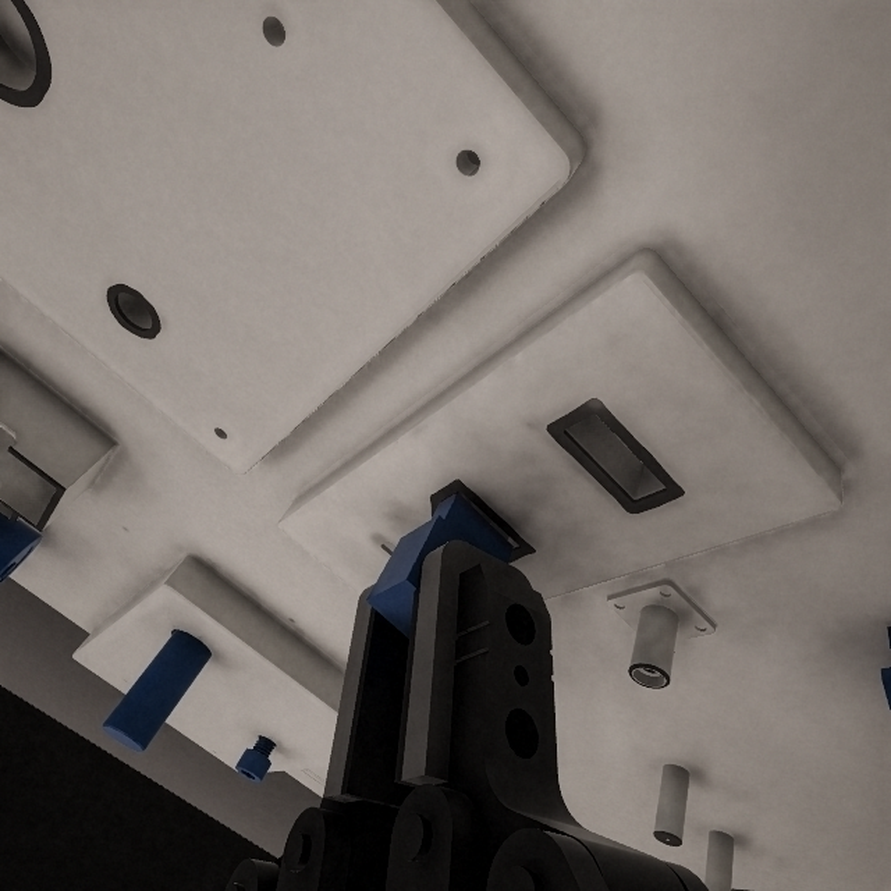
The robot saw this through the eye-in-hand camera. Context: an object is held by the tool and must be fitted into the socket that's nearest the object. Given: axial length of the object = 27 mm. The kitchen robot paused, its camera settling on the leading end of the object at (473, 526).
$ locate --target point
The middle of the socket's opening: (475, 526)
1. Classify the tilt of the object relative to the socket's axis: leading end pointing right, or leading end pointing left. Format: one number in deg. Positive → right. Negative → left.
-1
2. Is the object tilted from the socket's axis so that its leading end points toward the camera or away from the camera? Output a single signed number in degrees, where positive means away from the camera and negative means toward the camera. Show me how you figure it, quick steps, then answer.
If it were straight, the object would be seen about 53° from end-on
It's seen about 46° from end-on
Its tail end leans 53 - 46 = 7° toward the camera, so its leading end points away from the camera
=> +7
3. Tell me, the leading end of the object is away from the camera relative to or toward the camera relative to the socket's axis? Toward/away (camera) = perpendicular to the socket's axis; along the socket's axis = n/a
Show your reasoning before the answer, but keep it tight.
Leading end at (473, 526), socket at (475, 526)
Gap along the axis ≈ 2.7 mm
Pushed straight in, it lands at (477, 517)
Its miss has a component of 8.9 px toward the camera
Scale that way ≈ 2.93 px/mm
Offset = 8.9 / 2.93 = 3.0 mm
=> Toward
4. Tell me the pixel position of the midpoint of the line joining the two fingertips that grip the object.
(443, 617)
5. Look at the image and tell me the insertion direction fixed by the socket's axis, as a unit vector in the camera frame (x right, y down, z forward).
[0.37, -0.64, 0.67]
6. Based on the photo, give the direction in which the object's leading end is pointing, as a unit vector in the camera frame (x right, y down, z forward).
[0.32, -0.57, 0.76]
